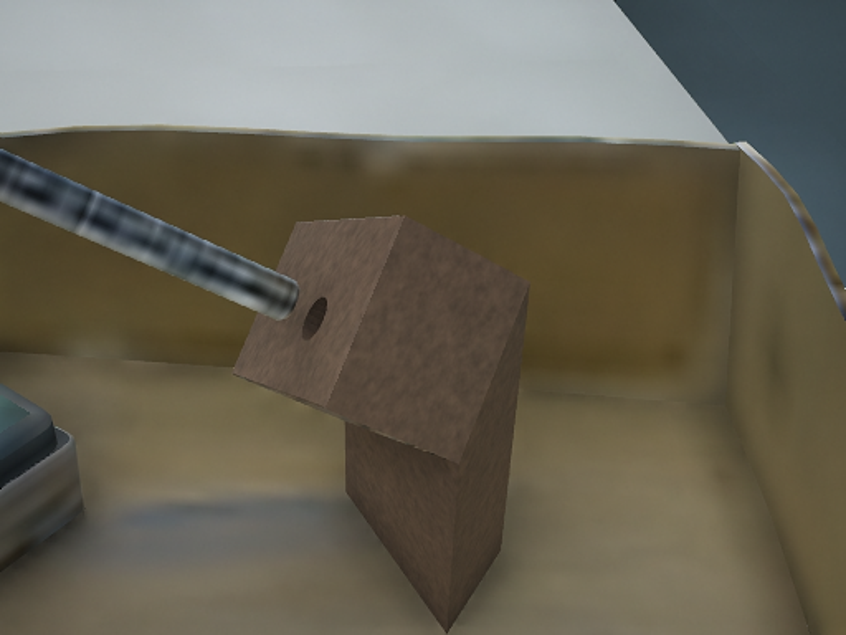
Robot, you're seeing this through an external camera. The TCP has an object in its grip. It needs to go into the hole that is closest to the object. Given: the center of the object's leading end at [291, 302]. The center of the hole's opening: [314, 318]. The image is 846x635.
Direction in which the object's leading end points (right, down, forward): [0.84, 0.38, 0.38]
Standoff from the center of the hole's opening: 5.8 mm
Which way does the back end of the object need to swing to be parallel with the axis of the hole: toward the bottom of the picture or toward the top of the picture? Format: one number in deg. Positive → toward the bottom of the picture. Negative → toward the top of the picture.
-1
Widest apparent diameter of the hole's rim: 48 px
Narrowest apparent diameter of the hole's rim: 17 px
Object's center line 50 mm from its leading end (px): [17, 182]
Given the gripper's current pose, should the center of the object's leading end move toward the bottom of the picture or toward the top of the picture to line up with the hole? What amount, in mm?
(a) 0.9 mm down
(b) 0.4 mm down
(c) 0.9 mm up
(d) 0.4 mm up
a
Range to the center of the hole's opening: 19.4 cm
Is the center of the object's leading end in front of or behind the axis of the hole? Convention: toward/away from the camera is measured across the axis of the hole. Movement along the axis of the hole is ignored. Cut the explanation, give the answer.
In front
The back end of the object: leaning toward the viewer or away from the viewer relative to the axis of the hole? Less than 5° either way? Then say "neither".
neither
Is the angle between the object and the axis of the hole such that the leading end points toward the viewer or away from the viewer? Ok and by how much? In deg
Toward, 4°
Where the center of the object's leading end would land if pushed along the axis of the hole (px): [319, 315]
